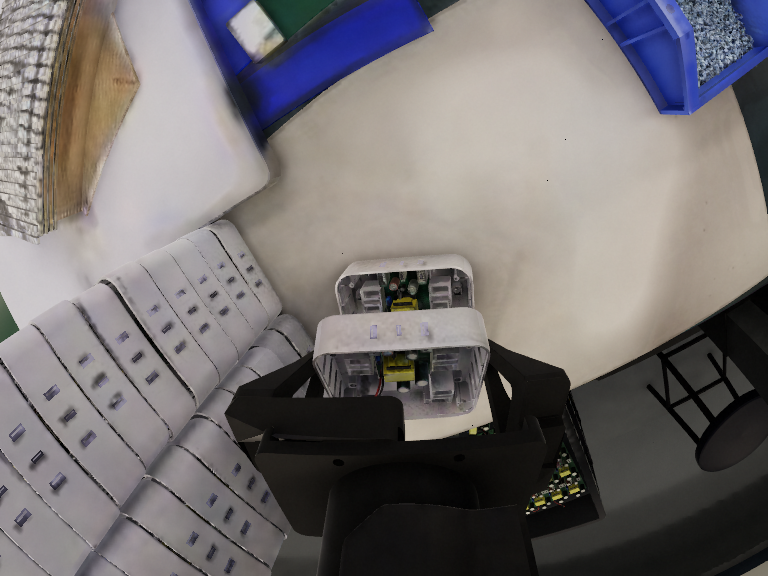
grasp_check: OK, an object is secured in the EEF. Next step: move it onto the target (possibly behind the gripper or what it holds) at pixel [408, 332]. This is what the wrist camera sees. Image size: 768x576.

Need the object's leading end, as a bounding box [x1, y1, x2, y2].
[312, 304, 485, 392]

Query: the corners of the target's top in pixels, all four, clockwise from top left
(330, 274), (472, 263), (477, 383), (356, 384)

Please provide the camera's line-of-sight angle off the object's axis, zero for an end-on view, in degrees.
59°

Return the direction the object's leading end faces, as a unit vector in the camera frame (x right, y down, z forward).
[0.00, -0.74, 0.67]

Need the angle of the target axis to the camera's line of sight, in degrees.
33°

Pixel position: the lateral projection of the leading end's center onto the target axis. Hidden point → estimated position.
(401, 357)

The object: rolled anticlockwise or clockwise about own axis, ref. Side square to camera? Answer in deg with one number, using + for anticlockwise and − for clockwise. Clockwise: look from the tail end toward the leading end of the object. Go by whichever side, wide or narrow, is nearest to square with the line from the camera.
2

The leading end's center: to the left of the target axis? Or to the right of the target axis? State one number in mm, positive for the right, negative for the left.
0.8

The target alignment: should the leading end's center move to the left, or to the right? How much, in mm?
Left, 0.8 mm

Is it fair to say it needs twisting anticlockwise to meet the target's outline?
Yes

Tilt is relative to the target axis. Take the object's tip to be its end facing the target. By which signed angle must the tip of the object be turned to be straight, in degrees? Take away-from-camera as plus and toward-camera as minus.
+21°

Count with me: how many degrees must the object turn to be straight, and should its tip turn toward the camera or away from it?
21 degrees, away from the camera.

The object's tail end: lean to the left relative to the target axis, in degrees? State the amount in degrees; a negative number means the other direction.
-14

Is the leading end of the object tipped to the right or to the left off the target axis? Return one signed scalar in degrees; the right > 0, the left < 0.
-14

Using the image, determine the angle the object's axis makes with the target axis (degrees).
25°
